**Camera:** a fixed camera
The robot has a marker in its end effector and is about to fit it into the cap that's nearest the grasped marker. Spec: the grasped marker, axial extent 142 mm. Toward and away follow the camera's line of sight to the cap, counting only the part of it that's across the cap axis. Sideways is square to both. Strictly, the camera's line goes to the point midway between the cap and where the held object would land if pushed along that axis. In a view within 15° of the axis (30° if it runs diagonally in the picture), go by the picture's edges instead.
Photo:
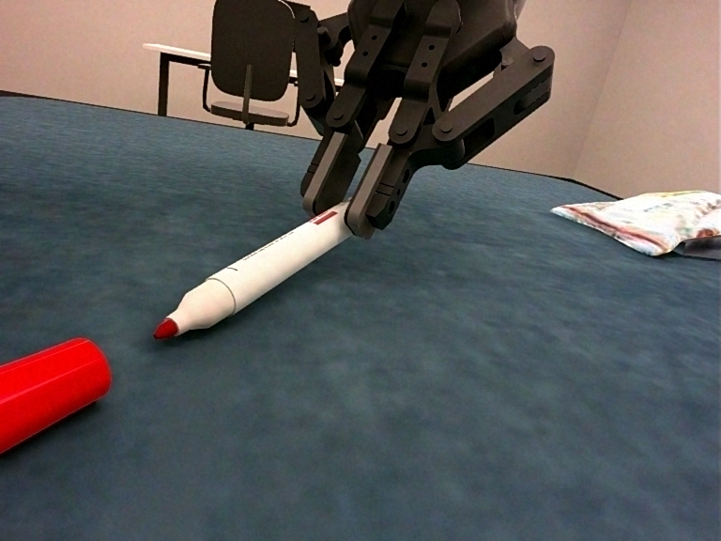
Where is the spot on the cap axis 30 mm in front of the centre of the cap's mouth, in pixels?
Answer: [181, 325]

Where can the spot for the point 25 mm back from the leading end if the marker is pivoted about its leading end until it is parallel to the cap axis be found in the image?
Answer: [215, 309]

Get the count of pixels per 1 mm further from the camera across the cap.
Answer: 2.4

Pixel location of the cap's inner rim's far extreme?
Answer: [74, 374]

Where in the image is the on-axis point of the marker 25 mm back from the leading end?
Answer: [216, 299]

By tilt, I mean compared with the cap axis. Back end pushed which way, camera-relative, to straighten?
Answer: Away from the camera.

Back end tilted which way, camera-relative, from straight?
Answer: Toward the camera.

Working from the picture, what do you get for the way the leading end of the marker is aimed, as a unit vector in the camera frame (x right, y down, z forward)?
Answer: [-0.48, 0.39, -0.79]

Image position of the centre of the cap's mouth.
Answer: [89, 367]

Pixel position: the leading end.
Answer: [155, 336]

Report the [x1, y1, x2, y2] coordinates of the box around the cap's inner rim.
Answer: [70, 341, 108, 393]

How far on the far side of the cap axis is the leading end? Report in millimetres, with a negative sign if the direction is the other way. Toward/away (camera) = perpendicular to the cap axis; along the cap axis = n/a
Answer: +5.4

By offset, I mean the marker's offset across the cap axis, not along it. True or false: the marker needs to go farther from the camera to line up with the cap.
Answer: False

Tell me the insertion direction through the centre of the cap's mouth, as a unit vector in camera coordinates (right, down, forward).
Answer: [-0.44, 0.25, -0.86]

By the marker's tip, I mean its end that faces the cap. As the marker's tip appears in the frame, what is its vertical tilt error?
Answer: Tip tilted down

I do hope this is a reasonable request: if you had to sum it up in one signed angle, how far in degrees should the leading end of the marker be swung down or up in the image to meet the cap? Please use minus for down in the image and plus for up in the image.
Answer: +6.8°

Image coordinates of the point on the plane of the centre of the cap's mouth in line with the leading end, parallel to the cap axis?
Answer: [77, 372]
